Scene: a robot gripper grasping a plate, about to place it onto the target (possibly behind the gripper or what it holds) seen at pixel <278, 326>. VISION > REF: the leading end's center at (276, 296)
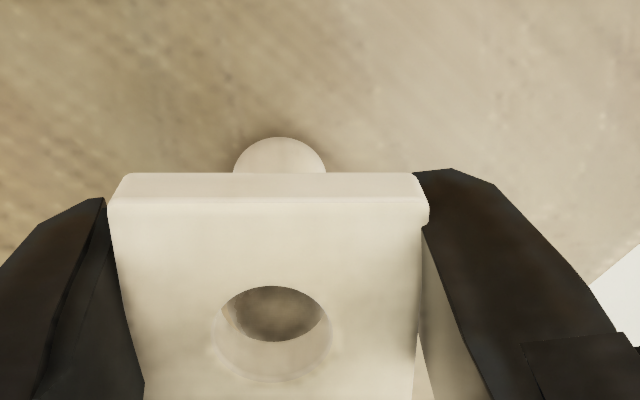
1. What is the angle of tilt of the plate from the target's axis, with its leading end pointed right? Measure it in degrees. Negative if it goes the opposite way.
+1
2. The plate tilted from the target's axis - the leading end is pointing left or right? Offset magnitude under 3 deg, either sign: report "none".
none
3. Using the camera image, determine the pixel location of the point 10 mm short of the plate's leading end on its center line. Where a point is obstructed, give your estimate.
(274, 336)
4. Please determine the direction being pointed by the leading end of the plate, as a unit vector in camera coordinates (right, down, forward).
[-0.05, -0.45, 0.89]
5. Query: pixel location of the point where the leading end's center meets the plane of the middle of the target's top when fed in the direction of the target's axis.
(276, 282)
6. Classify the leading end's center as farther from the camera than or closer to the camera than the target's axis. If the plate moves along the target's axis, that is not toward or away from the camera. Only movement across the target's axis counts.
Closer
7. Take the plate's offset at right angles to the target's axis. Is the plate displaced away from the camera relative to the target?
No
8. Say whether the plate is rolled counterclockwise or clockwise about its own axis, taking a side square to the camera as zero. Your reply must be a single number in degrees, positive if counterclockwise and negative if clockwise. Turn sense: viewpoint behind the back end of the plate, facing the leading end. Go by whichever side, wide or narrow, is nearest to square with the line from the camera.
+3
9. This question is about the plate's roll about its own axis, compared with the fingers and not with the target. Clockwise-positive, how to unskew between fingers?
-6°
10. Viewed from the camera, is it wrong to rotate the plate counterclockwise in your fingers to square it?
No
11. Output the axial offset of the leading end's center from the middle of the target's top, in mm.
4.1 mm
